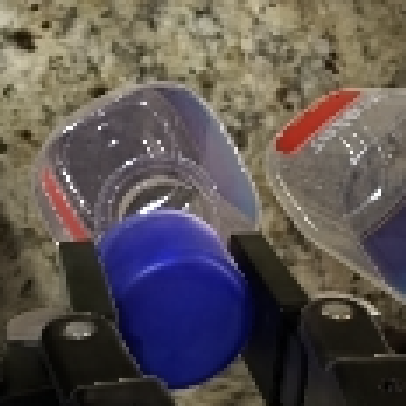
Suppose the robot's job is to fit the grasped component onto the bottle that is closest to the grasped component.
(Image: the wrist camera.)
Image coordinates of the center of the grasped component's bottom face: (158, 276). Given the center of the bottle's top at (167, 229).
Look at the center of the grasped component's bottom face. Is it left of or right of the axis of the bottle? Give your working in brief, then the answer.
Leading end at (158, 276), bottle at (167, 229)
Gap along the axis ≈ 21.5 mm
Pushed straight on, it lands at (149, 255)
Its miss has a component of 16.8 px left
Scale that way ≈ 4.21 px/mm
Offset = 16.8 / 4.21 = 4.0 mm
So: left
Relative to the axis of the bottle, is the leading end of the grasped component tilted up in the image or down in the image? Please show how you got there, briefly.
Leading end at (158, 276)
20 mm back along its center line: (176, 320)
If it were straight, that would be at (168, 300)
The difference has a component of 20.2 px down in the image
At about 5.13 px/mm, that's 20.2 / 5.13 = 3.9 mm
Its rear end leans asin(3.9 / 20) = 11° that way, so its leading end points up in the image
So: up
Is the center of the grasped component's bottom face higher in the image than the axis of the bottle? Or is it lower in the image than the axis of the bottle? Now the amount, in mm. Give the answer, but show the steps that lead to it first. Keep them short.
Leading end at (158, 276), bottle at (167, 229)
Gap along the axis ≈ 21.5 mm
Pushed straight on, it lands at (149, 255)
Its miss has a component of 26.7 px down in the image
Scale that way ≈ 4.17 px/mm
Offset = 26.7 / 4.17 = 6.4 mm
So: lower, 6.4 mm
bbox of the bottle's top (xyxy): [113, 175, 220, 281]
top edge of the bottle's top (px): (168, 175)
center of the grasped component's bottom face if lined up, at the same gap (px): (178, 246)
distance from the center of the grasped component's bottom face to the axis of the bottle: 7.5 mm
